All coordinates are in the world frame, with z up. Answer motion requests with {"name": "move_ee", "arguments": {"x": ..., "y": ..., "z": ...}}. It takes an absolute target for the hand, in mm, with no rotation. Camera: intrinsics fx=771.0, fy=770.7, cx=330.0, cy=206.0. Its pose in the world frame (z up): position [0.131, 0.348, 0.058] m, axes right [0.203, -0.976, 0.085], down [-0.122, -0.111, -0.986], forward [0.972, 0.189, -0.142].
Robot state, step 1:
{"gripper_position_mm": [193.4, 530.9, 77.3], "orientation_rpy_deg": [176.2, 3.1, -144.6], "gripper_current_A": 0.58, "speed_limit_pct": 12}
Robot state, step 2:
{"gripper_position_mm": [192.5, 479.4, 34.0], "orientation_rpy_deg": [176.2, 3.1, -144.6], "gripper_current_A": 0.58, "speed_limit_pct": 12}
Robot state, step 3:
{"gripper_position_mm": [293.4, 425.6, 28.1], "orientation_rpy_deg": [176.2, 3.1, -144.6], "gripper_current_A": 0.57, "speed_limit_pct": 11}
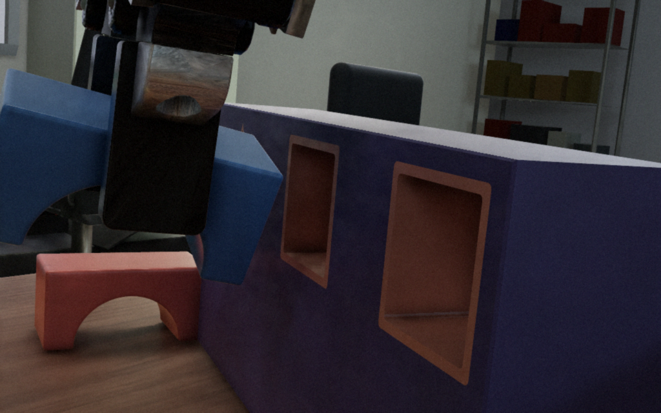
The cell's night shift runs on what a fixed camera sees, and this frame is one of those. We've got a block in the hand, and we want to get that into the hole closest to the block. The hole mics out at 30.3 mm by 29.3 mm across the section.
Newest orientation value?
[176.2, 3.1, -144.6]

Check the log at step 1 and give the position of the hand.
[193.4, 530.9, 77.3]

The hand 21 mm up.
{"name": "move_ee", "arguments": {"x": 293.4, "y": 425.6, "z": 49.1}}

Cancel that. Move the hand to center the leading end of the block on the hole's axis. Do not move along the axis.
{"name": "move_ee", "arguments": {"x": 293.4, "y": 425.6, "z": 28.7}}
